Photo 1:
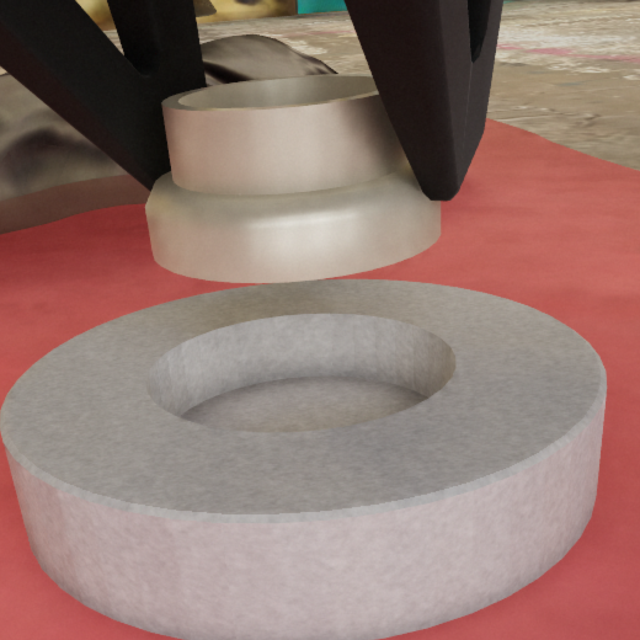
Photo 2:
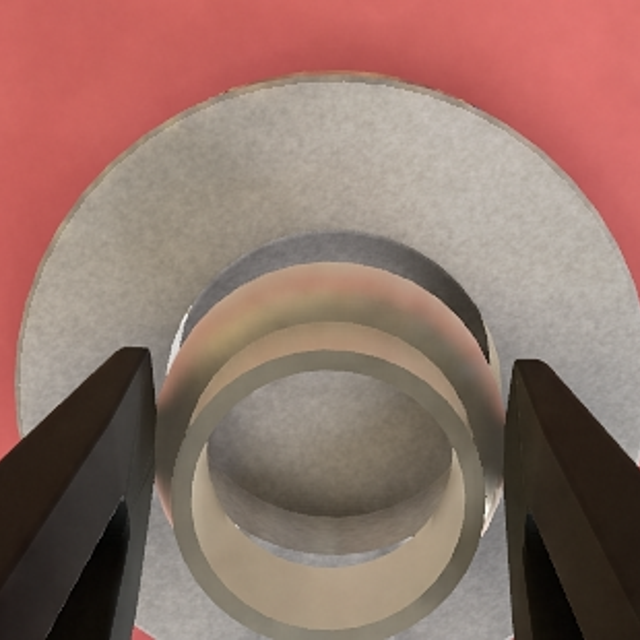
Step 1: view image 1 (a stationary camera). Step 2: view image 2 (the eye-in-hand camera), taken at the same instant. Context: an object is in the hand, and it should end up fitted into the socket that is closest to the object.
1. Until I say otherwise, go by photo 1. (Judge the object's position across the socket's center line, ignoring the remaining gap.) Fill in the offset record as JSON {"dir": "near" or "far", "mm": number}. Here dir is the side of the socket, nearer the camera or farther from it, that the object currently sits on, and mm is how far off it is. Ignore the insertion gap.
{"dir": "far", "mm": 2.0}
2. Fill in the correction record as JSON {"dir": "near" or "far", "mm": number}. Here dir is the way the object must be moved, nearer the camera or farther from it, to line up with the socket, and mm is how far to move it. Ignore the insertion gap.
{"dir": "near", "mm": 2.0}
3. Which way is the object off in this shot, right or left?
It's off to the right.
